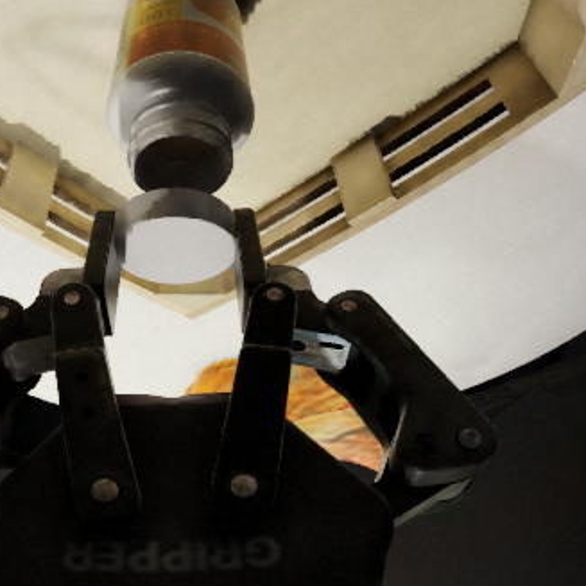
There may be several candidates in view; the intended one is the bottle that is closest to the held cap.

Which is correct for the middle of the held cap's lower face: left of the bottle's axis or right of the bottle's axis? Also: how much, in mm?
1.6 mm left
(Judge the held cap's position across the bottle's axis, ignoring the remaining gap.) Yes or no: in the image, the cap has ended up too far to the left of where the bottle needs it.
Yes
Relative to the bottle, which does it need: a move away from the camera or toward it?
toward
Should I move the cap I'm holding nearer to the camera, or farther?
I should move it nearer.
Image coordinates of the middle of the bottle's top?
(180, 169)
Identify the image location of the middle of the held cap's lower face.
(175, 226)
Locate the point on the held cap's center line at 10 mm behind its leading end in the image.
(175, 251)
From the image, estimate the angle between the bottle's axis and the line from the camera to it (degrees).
46
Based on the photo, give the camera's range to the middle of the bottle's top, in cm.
18.9 cm
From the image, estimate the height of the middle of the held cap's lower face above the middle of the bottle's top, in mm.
18.4
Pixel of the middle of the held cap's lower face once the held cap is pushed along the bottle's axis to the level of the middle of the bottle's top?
(175, 185)
